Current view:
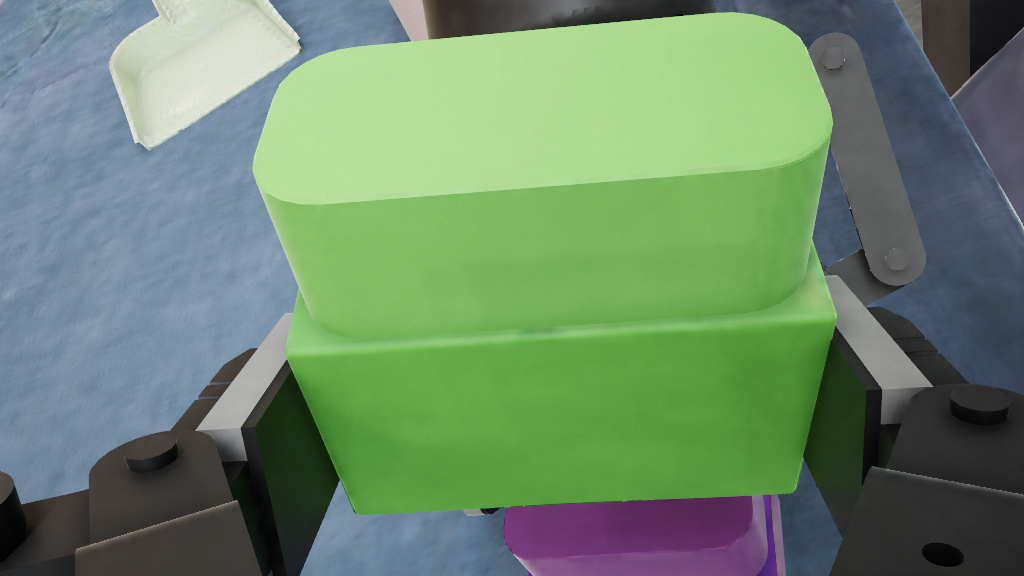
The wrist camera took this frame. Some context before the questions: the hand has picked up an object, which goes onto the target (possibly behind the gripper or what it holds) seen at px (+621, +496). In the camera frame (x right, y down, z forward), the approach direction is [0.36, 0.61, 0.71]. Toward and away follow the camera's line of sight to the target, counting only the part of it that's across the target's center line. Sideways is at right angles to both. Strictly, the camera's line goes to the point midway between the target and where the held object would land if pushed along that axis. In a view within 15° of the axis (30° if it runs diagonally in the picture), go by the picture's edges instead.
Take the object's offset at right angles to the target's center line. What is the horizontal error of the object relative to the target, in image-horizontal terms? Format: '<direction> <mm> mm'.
right 6.3 mm
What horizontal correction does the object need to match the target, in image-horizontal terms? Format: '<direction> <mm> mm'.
left 6.3 mm
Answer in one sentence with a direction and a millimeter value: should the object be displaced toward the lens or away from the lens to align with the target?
It should be displaced 14.8 mm away from the lens.
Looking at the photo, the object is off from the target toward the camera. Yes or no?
Yes
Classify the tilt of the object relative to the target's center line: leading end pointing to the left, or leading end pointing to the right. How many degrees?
left, 14.9°
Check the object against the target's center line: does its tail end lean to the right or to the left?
right
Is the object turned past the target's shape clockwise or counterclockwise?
counterclockwise
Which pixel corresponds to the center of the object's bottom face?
[564, 336]
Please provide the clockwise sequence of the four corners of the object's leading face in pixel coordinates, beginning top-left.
[395, 222], [726, 197], [797, 494], [354, 516]
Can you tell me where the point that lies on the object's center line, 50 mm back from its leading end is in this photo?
[538, 85]
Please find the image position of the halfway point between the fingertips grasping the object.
[560, 359]
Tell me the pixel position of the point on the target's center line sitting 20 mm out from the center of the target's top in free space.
[597, 456]
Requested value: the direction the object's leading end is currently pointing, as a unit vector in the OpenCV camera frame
[0.11, 0.68, 0.72]
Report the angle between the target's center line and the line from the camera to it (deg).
30.4°
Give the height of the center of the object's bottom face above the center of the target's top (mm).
78.9 mm
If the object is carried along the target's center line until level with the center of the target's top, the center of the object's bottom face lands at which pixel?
[673, 531]
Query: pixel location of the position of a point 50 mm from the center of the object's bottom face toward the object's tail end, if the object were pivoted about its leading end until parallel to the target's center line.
[440, 116]
